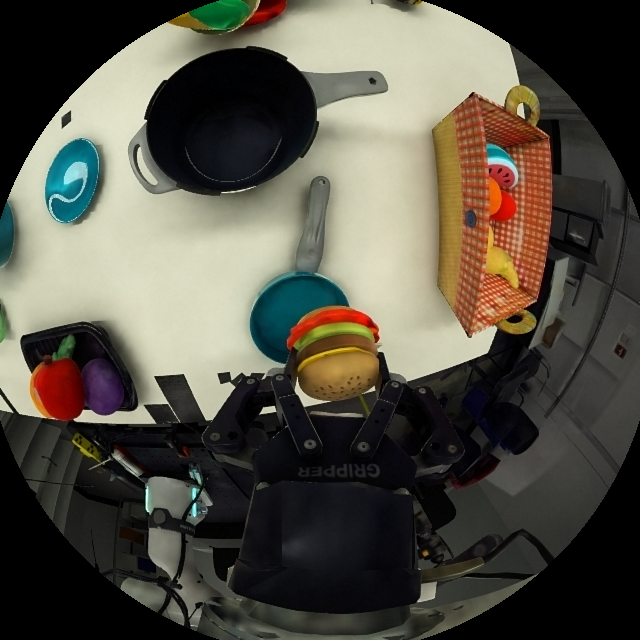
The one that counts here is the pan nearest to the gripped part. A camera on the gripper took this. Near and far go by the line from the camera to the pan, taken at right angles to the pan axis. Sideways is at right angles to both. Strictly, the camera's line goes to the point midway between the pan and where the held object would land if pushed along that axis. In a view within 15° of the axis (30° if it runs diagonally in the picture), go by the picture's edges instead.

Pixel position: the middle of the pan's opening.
(301, 324)
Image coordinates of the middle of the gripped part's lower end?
(329, 325)
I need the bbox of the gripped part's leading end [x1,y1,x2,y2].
[296, 304, 361, 342]
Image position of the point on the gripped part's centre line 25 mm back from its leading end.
(334, 350)
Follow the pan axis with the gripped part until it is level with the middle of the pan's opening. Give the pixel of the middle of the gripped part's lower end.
(316, 303)
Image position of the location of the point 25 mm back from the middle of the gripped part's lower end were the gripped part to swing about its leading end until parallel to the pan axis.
(338, 341)
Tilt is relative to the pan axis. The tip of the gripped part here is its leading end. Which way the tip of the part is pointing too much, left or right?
It points too much to the right.
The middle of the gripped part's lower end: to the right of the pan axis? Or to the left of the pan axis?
Right
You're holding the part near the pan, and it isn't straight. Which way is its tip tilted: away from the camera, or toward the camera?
toward
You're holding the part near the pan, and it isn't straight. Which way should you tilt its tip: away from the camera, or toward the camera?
away
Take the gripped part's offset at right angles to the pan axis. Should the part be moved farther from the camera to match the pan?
Yes
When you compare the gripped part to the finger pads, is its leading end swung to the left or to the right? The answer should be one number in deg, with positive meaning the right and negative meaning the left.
-13
